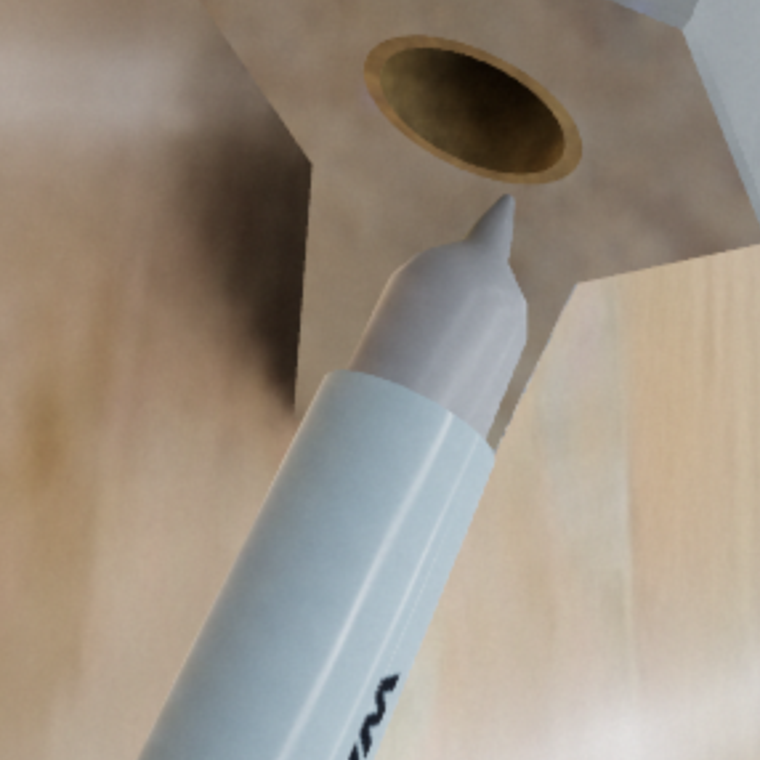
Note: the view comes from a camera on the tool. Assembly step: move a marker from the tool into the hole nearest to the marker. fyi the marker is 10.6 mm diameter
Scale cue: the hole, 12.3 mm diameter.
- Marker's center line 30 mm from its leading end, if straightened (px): (284, 702)
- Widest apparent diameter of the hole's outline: 201 px
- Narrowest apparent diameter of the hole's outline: 98 px
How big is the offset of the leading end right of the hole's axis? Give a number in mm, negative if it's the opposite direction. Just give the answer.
4.3
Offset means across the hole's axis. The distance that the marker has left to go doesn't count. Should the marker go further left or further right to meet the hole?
left
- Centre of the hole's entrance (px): (470, 113)
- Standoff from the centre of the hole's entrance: 3.0 mm
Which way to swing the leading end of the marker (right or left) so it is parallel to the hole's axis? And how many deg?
0 deg
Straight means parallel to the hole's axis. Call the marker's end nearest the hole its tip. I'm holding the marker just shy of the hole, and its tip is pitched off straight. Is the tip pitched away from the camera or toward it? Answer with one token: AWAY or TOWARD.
TOWARD
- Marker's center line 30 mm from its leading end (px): (278, 702)
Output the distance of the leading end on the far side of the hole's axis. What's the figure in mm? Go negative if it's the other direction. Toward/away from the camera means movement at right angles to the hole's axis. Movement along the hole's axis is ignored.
2.1
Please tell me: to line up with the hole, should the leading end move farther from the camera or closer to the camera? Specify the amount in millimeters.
Closer, 2.1 mm
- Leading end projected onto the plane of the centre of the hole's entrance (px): (526, 158)
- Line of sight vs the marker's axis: 65 deg
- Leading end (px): (508, 198)
